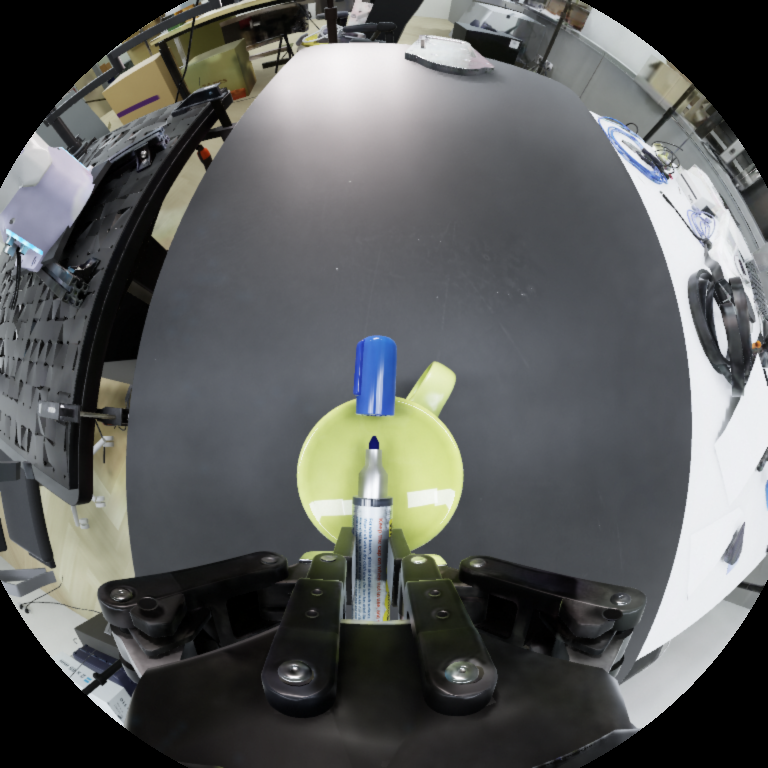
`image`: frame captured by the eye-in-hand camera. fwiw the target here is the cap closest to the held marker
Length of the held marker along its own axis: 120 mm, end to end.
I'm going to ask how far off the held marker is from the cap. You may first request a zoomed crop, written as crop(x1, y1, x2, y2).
crop(320, 410, 420, 510)
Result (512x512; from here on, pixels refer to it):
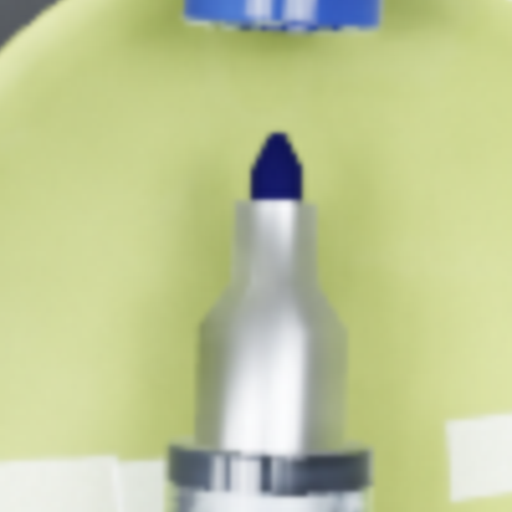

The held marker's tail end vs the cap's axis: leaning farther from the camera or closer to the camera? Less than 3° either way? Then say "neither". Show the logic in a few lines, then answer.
Leading end at [278, 131]
30 mm back along its center line: [269, 473]
If it were straight, that would be at [264, 465]
The difference has a component of 9.0 px closer to the camera
At about 2.7 px/mm, that's 9.0 / 2.7 = 3.3 mm
Its tail end leans asin(3.3 / 30) = 6° that way, so its leading end points farther from the camera
=> closer

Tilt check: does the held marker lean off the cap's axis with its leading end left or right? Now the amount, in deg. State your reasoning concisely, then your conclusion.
Leading end at [278, 131]
30 mm back along its center line: [269, 473]
If it were straight, that would be at [264, 465]
The difference has a component of 5.7 px right
At about 11.52 px/mm, that's 5.7 / 11.52 = 0.5 mm
Its tail end leans asin(0.5 / 30) = 1° that way, so its leading end points left
=> left, 1°
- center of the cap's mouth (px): [281, 27]
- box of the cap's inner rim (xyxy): [208, 22, 355, 32]
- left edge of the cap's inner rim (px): [207, 24]
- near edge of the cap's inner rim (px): [281, 23]
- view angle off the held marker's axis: 85°
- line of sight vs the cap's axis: 87°
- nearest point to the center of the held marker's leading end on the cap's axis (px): [277, 130]
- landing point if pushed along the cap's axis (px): [282, 26]
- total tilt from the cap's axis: 6°
